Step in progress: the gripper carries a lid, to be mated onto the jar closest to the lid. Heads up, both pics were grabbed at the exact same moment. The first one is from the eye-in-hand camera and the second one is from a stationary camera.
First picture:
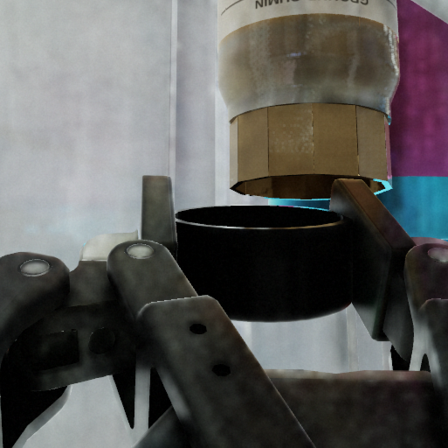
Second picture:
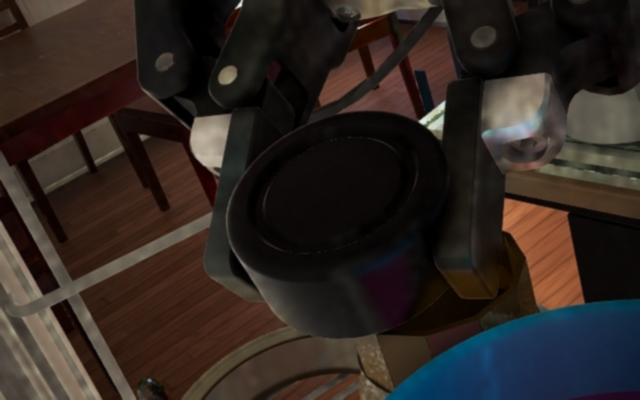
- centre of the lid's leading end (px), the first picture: (257, 215)
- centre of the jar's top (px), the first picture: (310, 189)
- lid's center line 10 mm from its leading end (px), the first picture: (257, 257)
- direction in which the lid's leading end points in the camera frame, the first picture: [-0.01, -1.00, -0.01]
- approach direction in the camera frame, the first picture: [0.03, -0.97, 0.23]
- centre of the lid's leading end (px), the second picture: (361, 249)
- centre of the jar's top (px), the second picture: (429, 272)
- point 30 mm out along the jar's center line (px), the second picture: (390, 142)
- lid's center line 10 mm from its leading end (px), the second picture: (346, 216)
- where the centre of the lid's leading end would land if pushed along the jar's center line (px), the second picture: (370, 275)
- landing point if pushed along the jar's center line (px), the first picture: (257, 187)
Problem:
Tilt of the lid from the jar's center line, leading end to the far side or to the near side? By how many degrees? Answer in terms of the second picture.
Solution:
far side, 14 degrees
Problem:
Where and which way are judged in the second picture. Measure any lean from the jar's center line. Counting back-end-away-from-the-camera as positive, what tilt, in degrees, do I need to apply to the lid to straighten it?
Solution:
14 degrees
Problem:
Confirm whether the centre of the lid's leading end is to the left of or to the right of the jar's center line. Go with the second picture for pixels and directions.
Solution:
left
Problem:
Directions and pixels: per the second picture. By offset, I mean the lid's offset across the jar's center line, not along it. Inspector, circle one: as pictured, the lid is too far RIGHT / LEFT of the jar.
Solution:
Left
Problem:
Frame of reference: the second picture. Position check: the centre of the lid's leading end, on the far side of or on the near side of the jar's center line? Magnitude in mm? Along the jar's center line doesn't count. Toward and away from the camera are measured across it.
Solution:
far side, 5.5 mm
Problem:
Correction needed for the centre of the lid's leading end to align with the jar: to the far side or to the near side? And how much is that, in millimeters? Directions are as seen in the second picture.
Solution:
near side, 5.5 mm
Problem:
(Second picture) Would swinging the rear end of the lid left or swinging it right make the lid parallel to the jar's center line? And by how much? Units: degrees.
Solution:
right, 4 degrees
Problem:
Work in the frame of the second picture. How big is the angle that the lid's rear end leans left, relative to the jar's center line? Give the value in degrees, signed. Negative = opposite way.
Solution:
4
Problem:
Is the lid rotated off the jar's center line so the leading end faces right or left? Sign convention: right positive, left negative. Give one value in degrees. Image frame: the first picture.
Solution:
1
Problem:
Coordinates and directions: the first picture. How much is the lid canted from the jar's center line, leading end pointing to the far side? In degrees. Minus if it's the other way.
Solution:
-14
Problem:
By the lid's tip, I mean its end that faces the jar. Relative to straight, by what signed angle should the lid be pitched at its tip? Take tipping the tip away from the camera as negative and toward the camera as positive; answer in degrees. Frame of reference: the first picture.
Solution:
-14°
